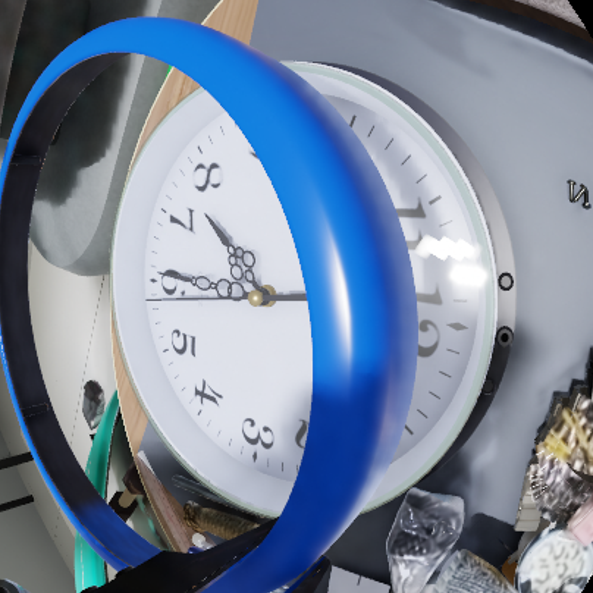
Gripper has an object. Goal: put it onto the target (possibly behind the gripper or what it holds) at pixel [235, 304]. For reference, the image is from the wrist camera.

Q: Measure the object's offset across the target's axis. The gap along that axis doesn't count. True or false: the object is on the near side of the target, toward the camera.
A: False

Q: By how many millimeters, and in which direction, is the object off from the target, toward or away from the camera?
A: 31.6 mm away from the camera

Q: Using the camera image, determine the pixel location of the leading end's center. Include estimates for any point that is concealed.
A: (119, 322)

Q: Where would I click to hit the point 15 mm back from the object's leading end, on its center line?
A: (90, 328)

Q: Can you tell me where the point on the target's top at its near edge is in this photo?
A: (491, 253)

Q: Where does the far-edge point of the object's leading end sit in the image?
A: (33, 339)

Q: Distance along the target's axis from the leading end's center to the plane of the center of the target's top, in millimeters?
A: 44.0 mm

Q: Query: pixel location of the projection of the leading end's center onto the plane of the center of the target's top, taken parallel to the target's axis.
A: (189, 310)

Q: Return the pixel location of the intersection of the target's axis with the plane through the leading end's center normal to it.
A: (163, 318)
